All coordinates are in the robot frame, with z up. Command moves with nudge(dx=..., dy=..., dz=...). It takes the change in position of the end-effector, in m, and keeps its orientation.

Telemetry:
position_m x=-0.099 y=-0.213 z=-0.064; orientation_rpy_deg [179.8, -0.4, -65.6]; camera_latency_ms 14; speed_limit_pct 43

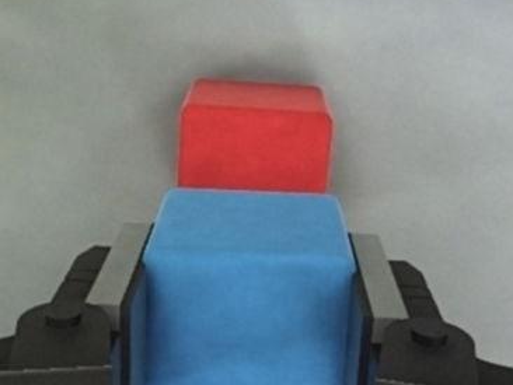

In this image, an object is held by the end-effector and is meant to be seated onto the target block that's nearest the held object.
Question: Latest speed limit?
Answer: 43%
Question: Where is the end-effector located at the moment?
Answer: x=-0.099 y=-0.213 z=-0.064
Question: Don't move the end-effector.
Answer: nudge(dx=0.000, dy=0.000, dz=0.000)
